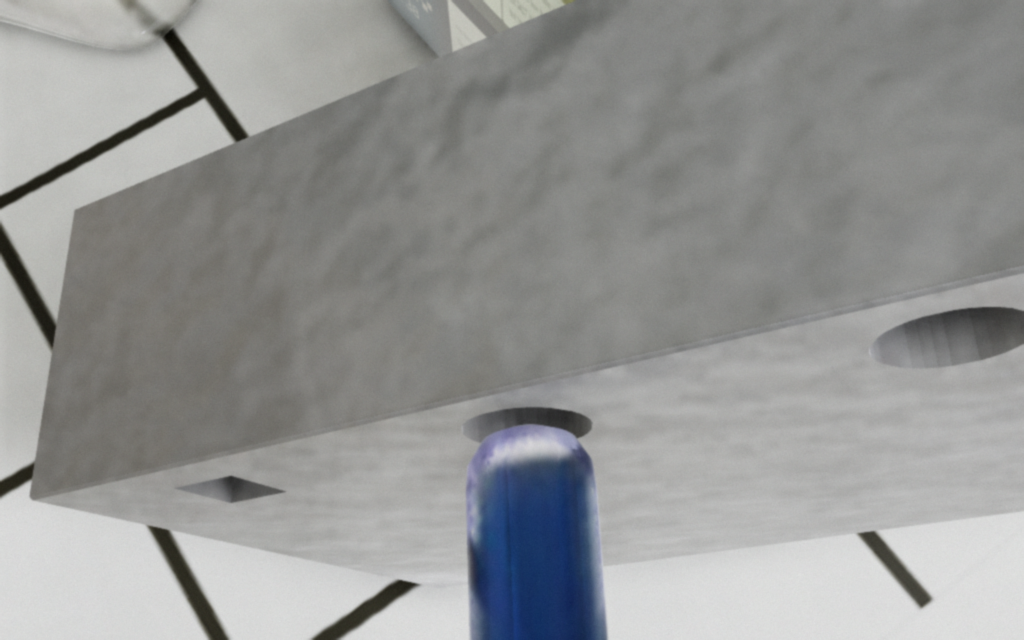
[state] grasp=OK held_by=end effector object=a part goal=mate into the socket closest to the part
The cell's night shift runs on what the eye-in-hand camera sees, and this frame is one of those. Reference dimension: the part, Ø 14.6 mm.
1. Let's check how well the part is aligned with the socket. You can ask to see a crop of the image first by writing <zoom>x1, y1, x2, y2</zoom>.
<zoom>270, 220, 680, 630</zoom>
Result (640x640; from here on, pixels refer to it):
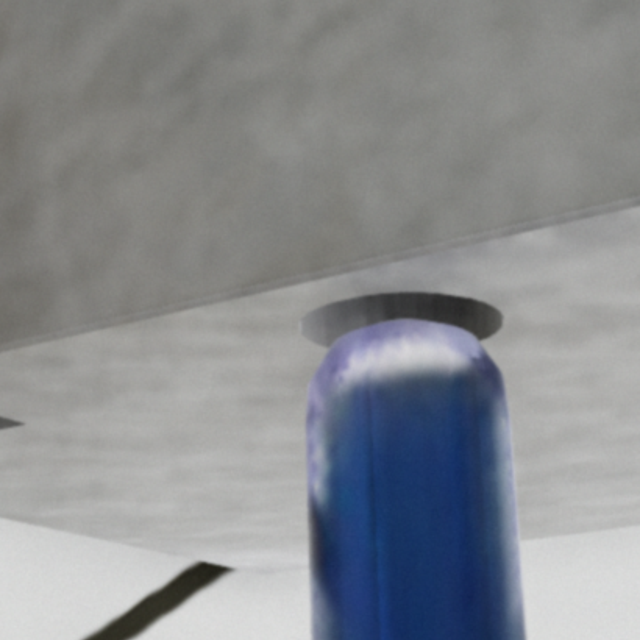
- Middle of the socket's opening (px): [401, 325]
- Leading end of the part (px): [403, 333]
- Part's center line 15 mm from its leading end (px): [413, 538]
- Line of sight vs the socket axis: 72.5°
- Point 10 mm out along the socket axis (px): [406, 450]
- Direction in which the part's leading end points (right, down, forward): [-0.04, -0.89, 0.46]
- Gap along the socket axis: 4 mm
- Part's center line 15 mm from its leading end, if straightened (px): [411, 541]
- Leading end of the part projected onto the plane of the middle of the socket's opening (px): [401, 288]

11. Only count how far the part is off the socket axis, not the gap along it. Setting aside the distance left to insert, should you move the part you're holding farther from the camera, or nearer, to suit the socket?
Farther

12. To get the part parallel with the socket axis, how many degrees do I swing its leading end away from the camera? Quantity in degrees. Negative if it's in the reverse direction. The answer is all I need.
-3.8

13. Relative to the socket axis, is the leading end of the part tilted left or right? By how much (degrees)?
0.7° left
